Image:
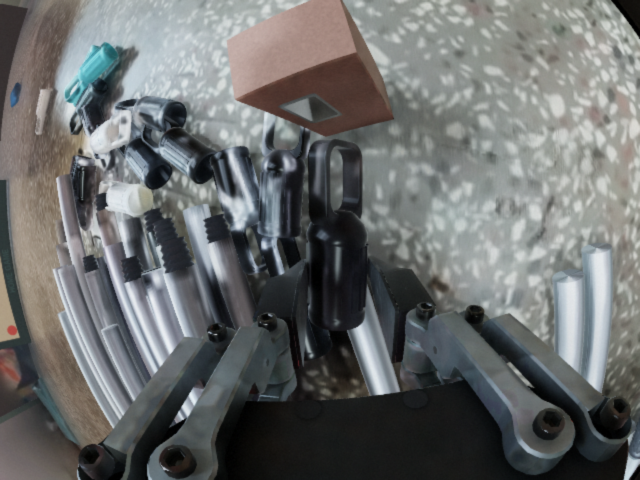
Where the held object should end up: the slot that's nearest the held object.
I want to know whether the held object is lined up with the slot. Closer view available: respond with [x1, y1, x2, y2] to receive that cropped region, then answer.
[220, 80, 530, 390]
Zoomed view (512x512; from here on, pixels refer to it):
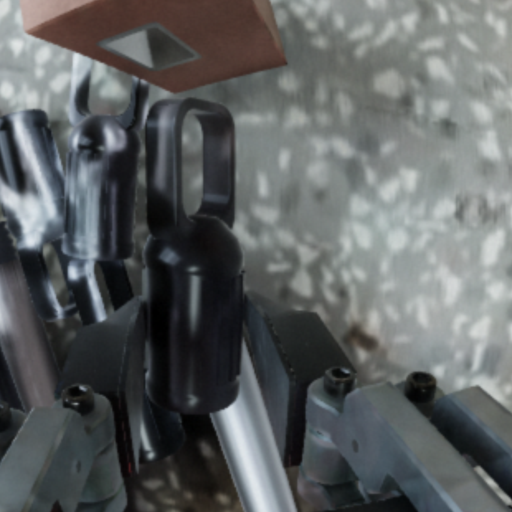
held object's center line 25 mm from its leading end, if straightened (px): (212, 193)
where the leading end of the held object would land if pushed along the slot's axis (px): (181, 47)
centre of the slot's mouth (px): (154, 50)
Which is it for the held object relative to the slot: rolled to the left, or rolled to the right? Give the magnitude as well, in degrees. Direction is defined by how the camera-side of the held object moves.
18° left
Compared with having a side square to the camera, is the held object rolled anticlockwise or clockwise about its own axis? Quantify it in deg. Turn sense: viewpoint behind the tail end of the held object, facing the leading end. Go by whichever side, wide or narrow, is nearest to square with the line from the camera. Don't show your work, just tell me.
35° anticlockwise
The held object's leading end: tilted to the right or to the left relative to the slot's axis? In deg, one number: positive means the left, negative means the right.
-13
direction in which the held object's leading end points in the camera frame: [0.02, -0.98, -0.22]
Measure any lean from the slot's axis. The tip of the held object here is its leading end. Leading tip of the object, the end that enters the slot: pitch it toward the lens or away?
Away
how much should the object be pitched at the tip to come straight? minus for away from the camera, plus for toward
-5°
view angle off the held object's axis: 83°
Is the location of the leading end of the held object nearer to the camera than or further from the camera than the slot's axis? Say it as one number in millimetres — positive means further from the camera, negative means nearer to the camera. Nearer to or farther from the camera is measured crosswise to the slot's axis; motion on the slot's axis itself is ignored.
1.9
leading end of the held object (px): (193, 100)
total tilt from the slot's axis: 14°
